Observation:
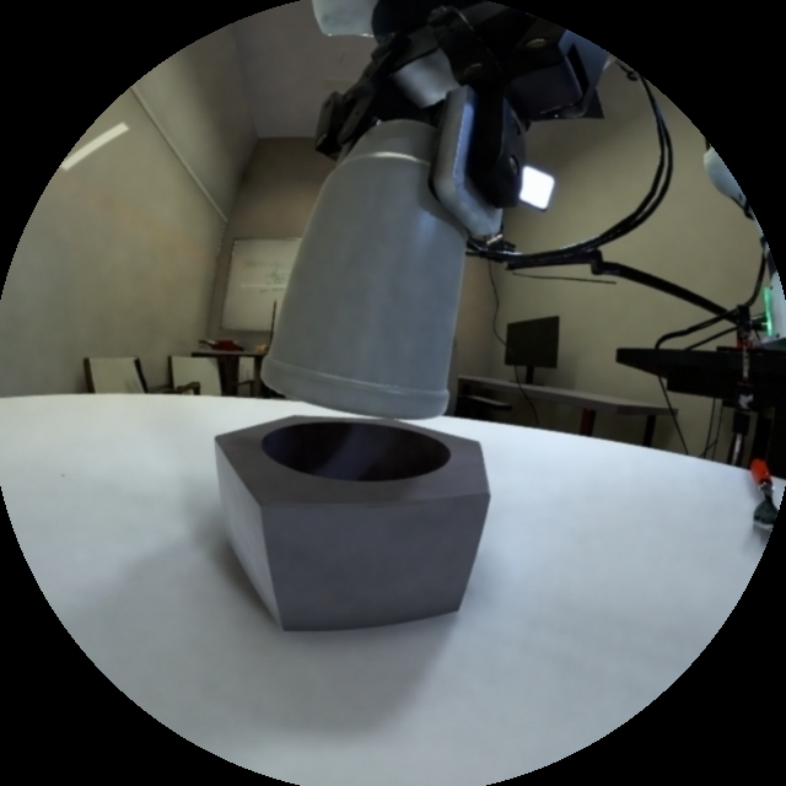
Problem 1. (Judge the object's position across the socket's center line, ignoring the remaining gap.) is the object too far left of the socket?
yes
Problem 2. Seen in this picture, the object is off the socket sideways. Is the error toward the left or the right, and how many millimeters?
Toward the left, 2 mm
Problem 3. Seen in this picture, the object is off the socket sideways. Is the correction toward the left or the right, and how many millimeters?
Toward the right, 2 mm
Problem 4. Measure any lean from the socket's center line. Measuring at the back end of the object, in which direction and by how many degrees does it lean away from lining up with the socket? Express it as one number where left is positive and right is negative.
-6.7°
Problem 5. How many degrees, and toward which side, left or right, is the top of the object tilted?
6.7 degrees, right
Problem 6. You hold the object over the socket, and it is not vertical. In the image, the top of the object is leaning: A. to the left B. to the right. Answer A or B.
B
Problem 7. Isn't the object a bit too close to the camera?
Yes
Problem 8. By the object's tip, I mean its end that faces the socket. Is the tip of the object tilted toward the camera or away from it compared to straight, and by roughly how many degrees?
Away from the camera, 3.3°
